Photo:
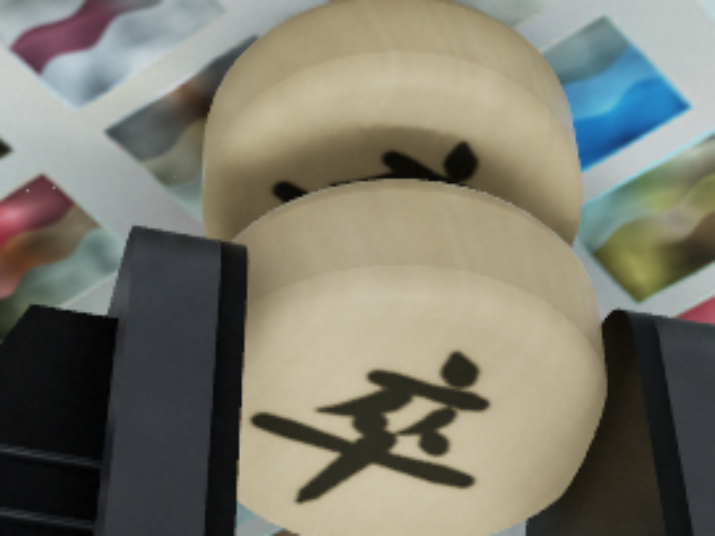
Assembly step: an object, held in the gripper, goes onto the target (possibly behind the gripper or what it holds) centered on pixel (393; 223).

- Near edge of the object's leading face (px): (387,166)
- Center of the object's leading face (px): (395,308)

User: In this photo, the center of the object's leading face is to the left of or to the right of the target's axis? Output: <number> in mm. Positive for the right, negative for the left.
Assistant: -0.1

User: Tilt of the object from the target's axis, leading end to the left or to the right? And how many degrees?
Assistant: 2° right

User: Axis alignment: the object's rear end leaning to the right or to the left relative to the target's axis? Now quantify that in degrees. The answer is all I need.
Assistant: 2° left

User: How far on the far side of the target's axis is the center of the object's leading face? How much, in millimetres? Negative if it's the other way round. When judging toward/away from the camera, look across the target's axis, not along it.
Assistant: 0.5

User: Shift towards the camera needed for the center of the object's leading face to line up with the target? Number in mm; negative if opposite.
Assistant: 0.5
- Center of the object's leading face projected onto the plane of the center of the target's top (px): (391,230)

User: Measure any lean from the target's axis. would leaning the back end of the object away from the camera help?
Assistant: no

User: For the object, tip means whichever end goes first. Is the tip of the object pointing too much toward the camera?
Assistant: Yes
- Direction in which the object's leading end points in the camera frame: [-0.01, -0.62, 0.78]
